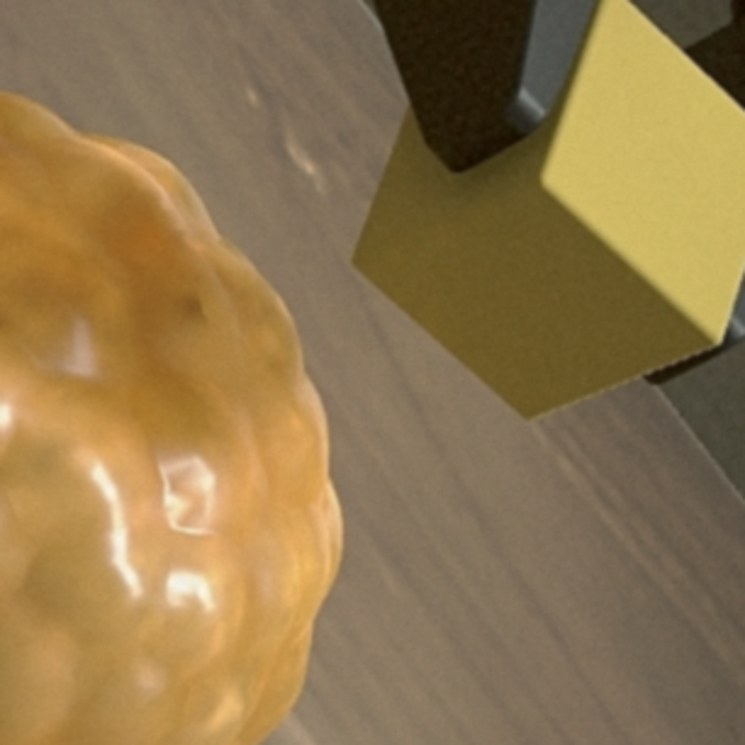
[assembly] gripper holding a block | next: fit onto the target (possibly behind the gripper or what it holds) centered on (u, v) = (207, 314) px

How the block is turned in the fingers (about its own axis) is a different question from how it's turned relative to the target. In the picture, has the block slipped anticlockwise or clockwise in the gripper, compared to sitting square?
anticlockwise
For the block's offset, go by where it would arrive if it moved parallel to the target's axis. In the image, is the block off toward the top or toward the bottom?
Bottom
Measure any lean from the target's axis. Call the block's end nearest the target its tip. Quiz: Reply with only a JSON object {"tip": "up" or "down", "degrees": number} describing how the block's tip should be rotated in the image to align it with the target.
{"tip": "down", "degrees": 3}
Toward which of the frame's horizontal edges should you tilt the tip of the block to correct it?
Toward the bottom edge
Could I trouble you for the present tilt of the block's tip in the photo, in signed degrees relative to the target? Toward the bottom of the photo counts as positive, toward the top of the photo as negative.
-3°
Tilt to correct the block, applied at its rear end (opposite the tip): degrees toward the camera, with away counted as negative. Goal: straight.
-7°
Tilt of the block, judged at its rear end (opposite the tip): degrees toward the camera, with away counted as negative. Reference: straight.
7°
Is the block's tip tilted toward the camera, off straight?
No.
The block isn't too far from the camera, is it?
Yes, it is.
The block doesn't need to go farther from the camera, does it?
No, it doesn't.
